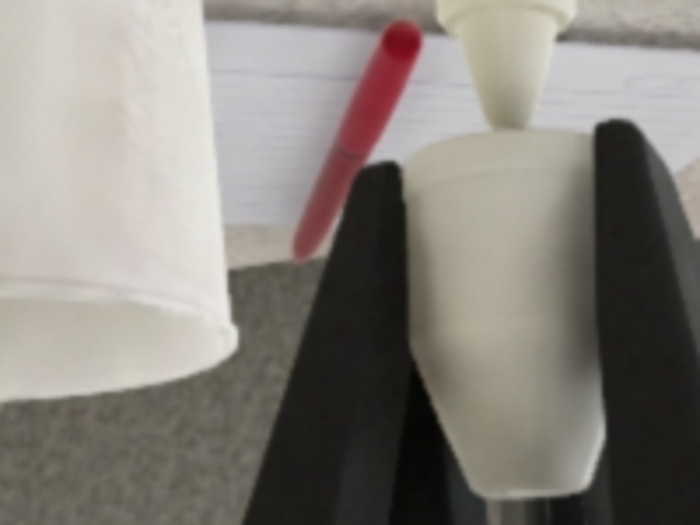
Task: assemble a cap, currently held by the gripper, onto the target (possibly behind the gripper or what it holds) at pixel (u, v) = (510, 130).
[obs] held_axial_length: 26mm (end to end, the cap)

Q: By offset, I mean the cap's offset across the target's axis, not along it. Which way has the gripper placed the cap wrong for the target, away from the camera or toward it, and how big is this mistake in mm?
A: Away from the camera, 1.7 mm.
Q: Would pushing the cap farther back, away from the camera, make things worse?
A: Yes
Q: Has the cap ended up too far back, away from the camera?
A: Yes
